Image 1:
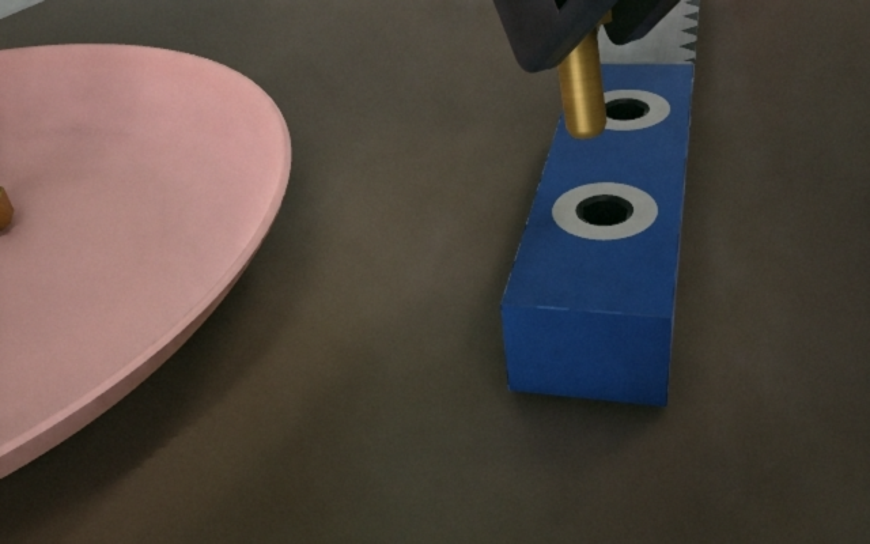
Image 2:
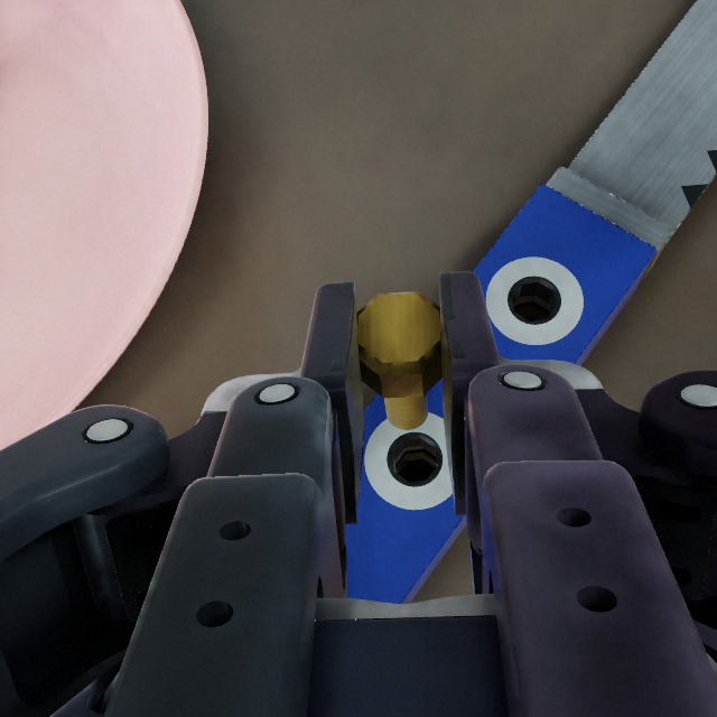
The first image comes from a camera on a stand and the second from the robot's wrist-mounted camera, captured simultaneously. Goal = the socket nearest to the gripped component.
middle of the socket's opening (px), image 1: [604, 210]
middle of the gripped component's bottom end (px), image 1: [587, 134]
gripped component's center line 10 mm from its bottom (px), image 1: [581, 84]
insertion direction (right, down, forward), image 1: [0.11, 0.79, 0.60]
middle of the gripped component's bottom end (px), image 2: [407, 416]
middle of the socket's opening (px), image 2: [414, 458]
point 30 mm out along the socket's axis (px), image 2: [408, 422]
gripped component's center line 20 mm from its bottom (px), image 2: [402, 362]
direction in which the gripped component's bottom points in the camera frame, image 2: [0.10, 0.52, 0.85]
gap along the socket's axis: 15.2 mm
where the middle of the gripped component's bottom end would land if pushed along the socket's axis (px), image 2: [410, 435]
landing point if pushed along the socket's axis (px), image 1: [588, 199]
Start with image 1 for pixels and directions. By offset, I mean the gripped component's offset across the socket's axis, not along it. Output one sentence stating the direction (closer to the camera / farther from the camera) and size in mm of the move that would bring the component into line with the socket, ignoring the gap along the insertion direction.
Move it 4.1 mm closer to the camera.
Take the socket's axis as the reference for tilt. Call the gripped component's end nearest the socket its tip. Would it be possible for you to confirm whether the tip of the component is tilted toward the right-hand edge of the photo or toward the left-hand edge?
It is tilted toward the right-hand edge.
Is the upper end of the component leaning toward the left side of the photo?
Yes
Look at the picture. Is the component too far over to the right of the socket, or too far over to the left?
left
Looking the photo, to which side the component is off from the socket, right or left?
Left
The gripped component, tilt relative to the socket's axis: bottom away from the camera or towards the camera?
towards
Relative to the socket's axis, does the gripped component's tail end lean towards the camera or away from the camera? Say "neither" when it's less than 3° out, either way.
away
